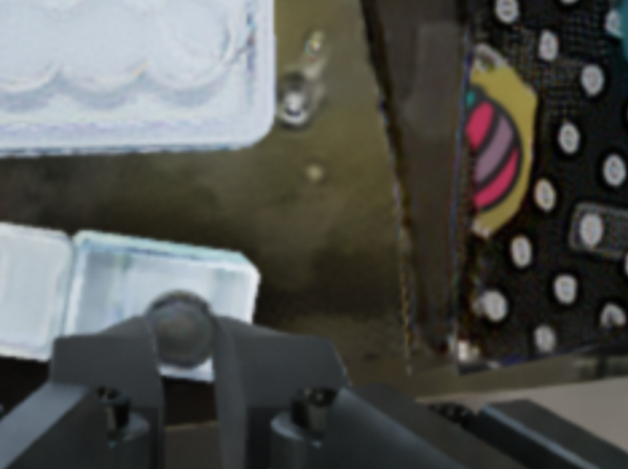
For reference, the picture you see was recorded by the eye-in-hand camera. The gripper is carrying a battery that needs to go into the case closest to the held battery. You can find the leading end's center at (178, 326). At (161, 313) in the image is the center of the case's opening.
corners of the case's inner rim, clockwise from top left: (87, 249), (251, 272), (233, 375), (69, 354)
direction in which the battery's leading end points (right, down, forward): [-0.02, -0.09, 1.00]
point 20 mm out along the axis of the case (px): (188, 348)
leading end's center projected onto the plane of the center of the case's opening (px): (175, 321)
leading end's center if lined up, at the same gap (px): (164, 317)
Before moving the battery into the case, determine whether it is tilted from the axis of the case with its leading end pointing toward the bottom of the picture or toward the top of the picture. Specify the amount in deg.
up, 4°
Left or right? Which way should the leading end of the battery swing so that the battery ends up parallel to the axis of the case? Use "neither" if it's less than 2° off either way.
left
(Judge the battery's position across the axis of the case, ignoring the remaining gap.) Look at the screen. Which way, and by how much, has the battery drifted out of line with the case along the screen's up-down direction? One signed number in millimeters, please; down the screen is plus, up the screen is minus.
+1 mm
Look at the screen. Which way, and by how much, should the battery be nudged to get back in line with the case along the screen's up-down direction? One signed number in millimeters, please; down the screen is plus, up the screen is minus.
-1 mm
